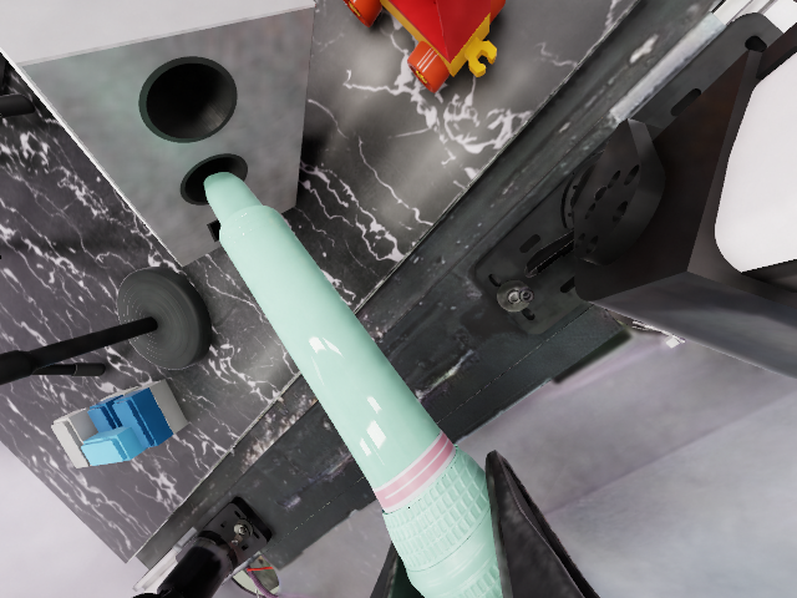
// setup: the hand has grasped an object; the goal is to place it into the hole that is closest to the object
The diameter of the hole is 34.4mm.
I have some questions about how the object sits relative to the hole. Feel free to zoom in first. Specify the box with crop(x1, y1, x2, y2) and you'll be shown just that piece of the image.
crop(100, 110, 390, 400)
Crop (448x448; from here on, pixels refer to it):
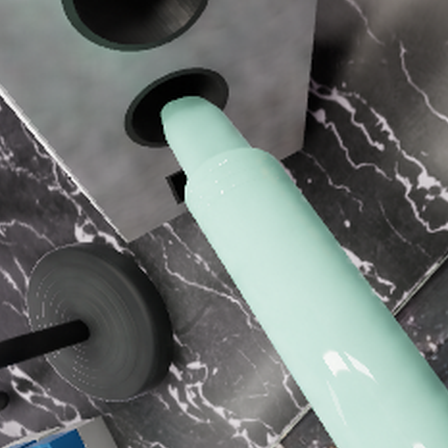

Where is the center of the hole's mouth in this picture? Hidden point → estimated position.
(180, 109)

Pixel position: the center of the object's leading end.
(185, 113)

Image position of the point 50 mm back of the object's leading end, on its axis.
(256, 215)

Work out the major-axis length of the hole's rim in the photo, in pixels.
98 px

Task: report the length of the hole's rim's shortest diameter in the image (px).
59 px

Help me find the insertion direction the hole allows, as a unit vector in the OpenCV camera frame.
[-0.64, -0.77, -0.04]

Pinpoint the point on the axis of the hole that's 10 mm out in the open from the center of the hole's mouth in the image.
(198, 131)

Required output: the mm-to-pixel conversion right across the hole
2.8

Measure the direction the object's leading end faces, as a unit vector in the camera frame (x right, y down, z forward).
[-0.60, -0.76, 0.25]

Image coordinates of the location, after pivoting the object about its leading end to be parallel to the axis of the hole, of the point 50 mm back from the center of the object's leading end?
(279, 223)

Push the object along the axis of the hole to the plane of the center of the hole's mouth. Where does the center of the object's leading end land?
(174, 99)

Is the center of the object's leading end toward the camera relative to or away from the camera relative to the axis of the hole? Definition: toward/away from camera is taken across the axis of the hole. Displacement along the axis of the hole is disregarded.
toward

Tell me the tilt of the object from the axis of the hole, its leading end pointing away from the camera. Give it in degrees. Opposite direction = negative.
16

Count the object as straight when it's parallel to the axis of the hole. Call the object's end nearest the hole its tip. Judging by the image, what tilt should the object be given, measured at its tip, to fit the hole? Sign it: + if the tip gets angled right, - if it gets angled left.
-5°

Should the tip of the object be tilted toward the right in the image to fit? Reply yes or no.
no
